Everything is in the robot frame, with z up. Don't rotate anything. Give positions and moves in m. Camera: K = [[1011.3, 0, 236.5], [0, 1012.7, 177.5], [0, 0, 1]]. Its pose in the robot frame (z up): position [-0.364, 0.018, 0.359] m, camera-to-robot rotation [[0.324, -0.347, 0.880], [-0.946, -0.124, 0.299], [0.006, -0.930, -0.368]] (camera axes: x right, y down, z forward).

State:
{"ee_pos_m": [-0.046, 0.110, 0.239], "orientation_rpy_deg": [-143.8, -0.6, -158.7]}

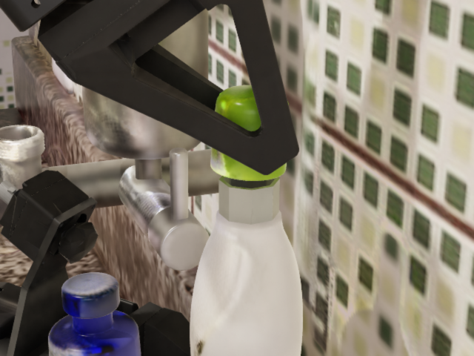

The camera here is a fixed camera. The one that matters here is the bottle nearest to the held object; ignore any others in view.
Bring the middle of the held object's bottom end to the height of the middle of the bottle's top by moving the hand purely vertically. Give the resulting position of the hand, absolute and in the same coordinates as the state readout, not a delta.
[-0.046, 0.110, 0.236]
